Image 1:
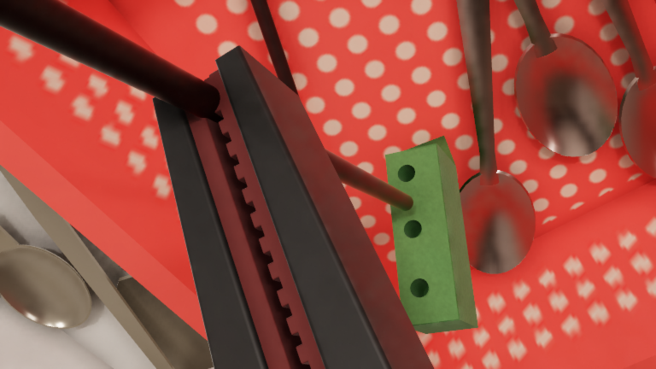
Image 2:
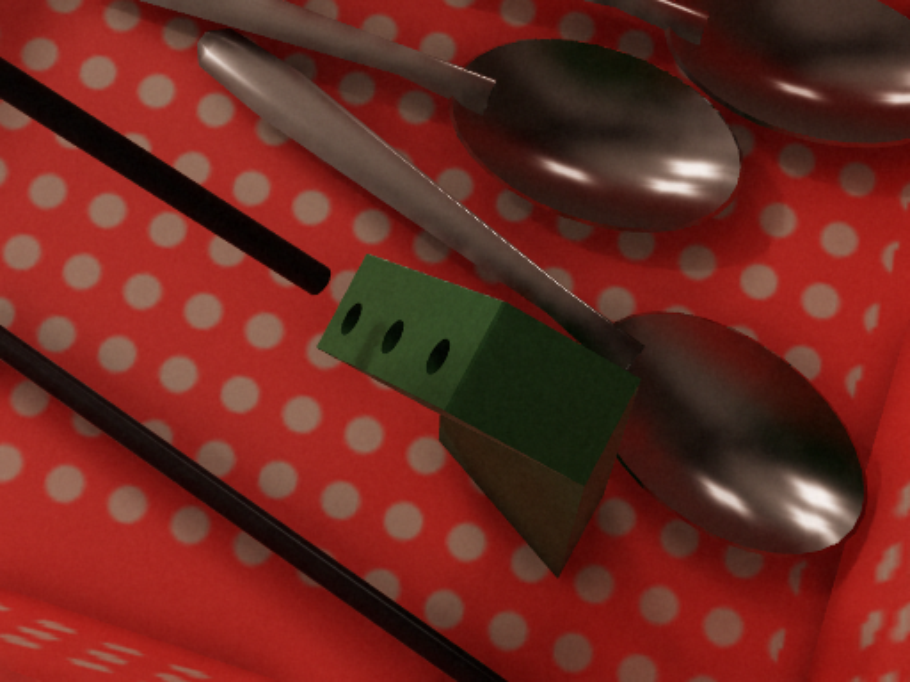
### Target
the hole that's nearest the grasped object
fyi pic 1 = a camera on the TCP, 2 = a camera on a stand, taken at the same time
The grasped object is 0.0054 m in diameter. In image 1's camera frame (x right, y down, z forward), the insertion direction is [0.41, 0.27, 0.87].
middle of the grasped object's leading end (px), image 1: x=405, y=202
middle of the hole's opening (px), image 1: x=412, y=229
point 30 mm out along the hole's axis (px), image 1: x=382, y=207
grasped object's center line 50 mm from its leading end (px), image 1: x=357, y=178
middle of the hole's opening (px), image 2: x=392, y=336
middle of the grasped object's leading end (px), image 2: x=320, y=281
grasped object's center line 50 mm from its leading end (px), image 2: x=78, y=127
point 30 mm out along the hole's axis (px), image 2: x=240, y=253
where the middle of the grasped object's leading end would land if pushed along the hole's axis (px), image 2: x=388, y=319
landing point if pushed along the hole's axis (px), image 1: x=417, y=212
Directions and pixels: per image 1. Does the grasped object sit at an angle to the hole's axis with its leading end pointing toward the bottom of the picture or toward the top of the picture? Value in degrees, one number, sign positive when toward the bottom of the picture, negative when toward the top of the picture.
-7.6
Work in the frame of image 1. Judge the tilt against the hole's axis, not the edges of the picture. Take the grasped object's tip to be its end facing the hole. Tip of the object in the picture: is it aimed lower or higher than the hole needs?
higher
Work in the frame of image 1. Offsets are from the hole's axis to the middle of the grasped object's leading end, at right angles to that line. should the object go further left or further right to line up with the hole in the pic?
further left
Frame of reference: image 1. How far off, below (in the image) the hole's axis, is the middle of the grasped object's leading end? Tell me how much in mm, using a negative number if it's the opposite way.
-5.5
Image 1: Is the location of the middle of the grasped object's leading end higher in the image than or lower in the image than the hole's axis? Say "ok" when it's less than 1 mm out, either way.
higher
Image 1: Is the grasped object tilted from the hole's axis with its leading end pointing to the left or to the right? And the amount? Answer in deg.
left, 3.4°
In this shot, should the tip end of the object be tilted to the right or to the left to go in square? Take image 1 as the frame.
It should be tilted to the right.
